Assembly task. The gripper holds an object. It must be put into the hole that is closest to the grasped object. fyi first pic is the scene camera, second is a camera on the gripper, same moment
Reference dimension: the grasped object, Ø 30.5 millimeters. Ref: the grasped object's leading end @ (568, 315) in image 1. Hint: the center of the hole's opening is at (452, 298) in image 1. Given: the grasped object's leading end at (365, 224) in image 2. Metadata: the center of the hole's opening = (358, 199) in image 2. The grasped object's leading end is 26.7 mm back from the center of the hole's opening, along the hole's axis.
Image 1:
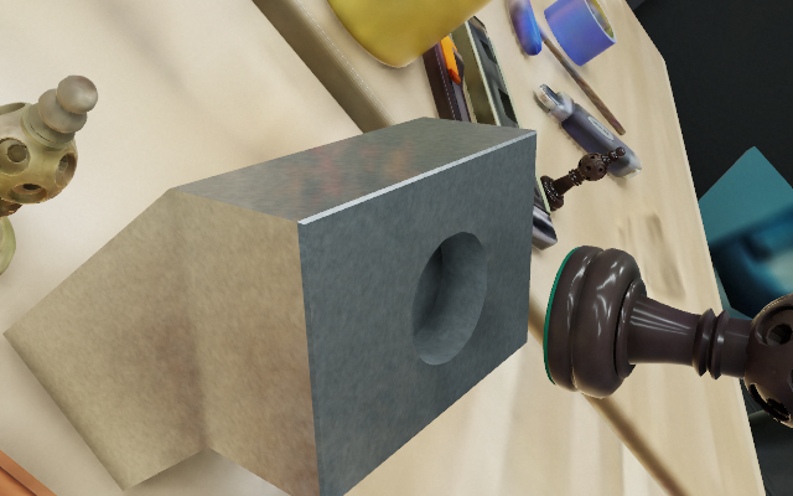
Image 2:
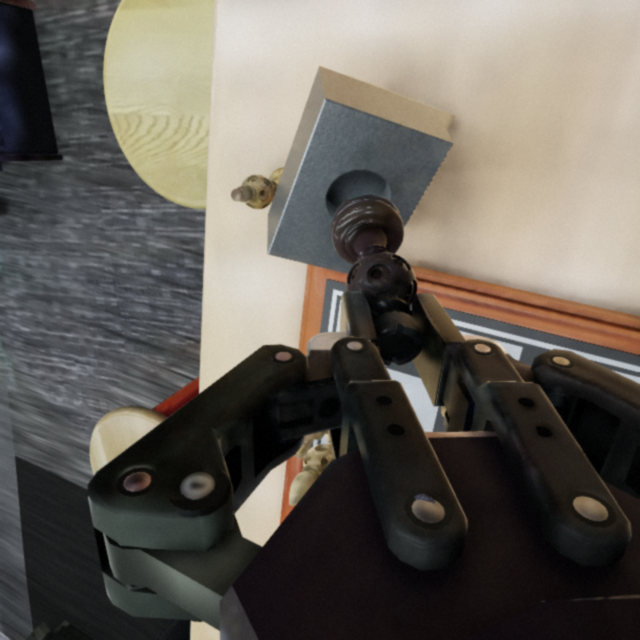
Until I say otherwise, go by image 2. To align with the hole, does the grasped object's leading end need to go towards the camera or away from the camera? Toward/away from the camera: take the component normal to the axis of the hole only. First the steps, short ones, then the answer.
Image 2: leading end at (365, 224), hole at (358, 199)
Image 1: leading end at (568, 315), hole at (452, 298)
Let g be the gap along the axis, d the offset away from image 2's camera, and s the offset to the right in image 2
s ≈ 0.7 mm
In image 2 it looks 11.1 mm out along the axis: 0.55 g + 0.83 d = 11.1
In image 1 it looks 24.4 mm out along the axis: 0.87 g - 0.22 d + 0.45 s = 24.4
Solving: g = 26.6 mm, d = -4.3 mm
=> Away
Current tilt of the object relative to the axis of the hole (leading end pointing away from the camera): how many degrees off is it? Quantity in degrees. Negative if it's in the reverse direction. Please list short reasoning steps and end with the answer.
If it were straight, the object would be seen about 37° from end-on
It's seen about 30° from end-on
Its rear end leans 37 - 30 = 7° towards the camera, so its leading end points away from the camera
=> 7
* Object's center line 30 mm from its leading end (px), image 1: (724, 344)
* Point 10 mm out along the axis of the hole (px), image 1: (489, 310)
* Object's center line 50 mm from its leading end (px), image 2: (382, 294)
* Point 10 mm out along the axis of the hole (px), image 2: (360, 211)
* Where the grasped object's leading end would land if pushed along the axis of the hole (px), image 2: (357, 191)
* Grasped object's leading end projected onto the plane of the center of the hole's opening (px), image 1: (461, 285)
